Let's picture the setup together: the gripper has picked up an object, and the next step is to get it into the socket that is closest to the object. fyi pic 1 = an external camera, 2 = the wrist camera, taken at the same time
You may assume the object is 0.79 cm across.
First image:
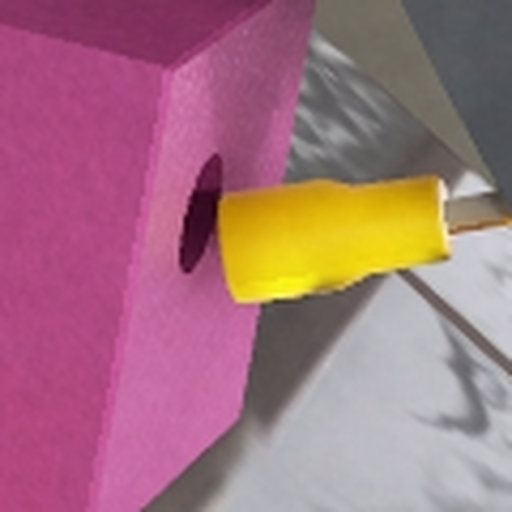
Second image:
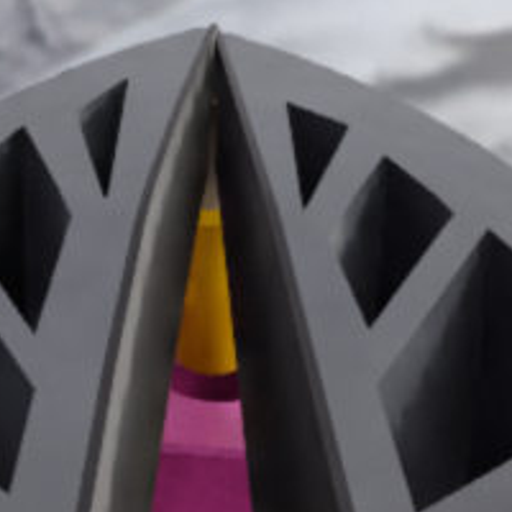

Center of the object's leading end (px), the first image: (229, 249)
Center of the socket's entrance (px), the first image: (201, 214)
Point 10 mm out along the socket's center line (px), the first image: (332, 249)
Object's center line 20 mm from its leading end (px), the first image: (503, 209)
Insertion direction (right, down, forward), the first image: [-0.94, -0.23, 0.26]
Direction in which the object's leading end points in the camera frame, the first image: [-0.97, 0.16, 0.17]
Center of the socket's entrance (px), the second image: (206, 382)
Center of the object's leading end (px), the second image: (213, 346)
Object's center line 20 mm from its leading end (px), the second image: (209, 162)
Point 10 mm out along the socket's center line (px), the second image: (218, 273)
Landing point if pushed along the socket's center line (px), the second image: (210, 375)
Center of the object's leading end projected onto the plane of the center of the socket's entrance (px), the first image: (194, 239)
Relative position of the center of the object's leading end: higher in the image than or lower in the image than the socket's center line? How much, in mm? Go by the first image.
Lower, 1.9 mm
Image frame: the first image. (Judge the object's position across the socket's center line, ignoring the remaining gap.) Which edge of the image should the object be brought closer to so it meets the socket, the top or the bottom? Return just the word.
top
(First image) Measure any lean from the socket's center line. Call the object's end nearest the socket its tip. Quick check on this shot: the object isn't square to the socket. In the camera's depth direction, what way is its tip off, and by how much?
Toward the camera, 2.8°
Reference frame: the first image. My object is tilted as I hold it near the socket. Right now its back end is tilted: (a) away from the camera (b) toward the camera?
a
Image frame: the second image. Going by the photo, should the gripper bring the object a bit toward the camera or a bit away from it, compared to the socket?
A bit toward the camera, 1.9 mm.
